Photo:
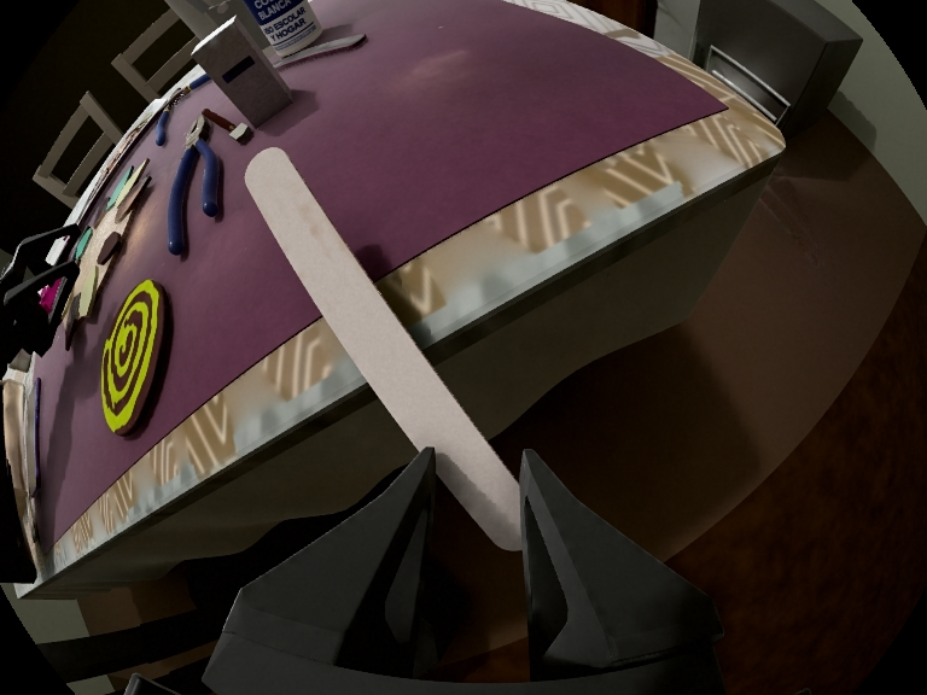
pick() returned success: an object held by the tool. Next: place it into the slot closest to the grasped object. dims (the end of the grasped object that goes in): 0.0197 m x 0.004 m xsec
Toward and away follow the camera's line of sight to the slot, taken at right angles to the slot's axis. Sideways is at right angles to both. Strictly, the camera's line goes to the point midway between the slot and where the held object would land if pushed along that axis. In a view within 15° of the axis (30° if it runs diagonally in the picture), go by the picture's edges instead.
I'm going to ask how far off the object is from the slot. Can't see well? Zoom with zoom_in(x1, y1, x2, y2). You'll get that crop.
zoom_in(110, 0, 430, 320)
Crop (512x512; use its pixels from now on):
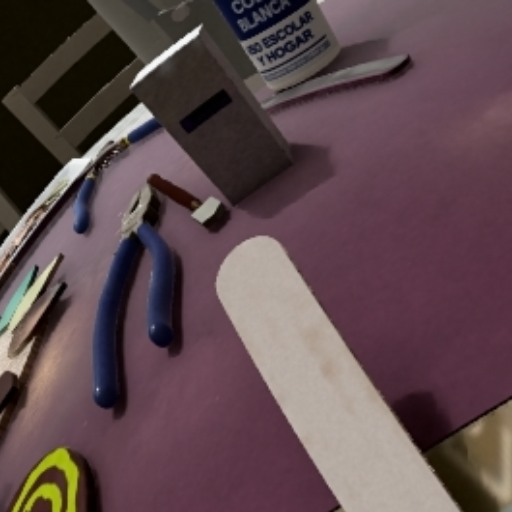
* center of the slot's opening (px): (205, 111)
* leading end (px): (238, 250)
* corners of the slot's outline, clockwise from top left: (180, 121), (222, 90), (231, 101), (189, 132)
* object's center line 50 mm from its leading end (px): (326, 395)
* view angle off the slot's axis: 17°
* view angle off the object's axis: 47°
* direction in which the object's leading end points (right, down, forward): [-0.58, -0.81, -0.01]
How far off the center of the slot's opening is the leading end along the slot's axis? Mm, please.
Can't tell exactly from this far: roughly 152 to 183 mm. A closer look would settle it.
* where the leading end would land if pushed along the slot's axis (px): (233, 92)
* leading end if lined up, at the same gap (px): (192, 284)
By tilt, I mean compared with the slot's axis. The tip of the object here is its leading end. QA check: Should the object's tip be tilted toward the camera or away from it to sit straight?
The tip should be tilted 13° away from the camera.
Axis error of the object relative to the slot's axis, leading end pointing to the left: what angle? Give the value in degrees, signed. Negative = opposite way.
18
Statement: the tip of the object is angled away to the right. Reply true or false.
false
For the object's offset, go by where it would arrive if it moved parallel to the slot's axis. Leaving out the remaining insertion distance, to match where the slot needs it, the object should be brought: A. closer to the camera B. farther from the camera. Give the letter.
B
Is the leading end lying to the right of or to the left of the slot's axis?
right
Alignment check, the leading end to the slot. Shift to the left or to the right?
left
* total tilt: 22°
